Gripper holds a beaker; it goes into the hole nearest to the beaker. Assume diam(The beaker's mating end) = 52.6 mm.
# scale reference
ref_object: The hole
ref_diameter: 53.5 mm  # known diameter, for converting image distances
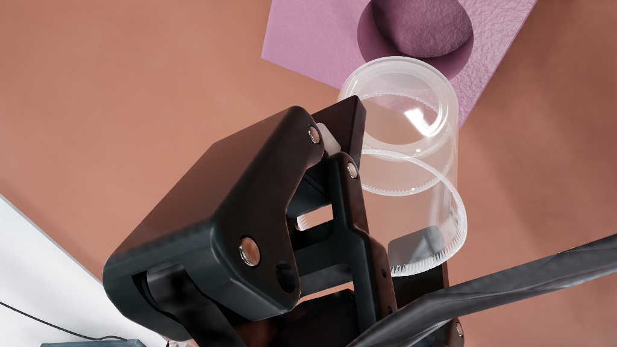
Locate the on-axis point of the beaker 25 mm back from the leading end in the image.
(391, 140)
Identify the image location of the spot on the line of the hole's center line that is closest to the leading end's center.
(400, 76)
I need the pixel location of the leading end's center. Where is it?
(397, 108)
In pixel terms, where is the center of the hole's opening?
(413, 39)
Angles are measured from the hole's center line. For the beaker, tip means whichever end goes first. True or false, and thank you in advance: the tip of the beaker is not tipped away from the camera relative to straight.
False
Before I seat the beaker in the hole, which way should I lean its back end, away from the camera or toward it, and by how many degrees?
Away from the camera, by 5 degrees.
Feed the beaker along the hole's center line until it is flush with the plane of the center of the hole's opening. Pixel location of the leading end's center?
(410, 70)
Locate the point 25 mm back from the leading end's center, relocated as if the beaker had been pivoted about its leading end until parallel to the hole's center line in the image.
(385, 143)
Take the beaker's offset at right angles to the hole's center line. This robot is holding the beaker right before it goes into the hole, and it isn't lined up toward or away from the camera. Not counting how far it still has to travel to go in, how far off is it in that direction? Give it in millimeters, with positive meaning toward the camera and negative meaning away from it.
-16.1 mm
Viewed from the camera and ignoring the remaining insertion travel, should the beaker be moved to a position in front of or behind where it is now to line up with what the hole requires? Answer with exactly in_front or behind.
in_front
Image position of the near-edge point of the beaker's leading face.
(415, 56)
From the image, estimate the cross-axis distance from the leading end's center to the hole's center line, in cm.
1.64
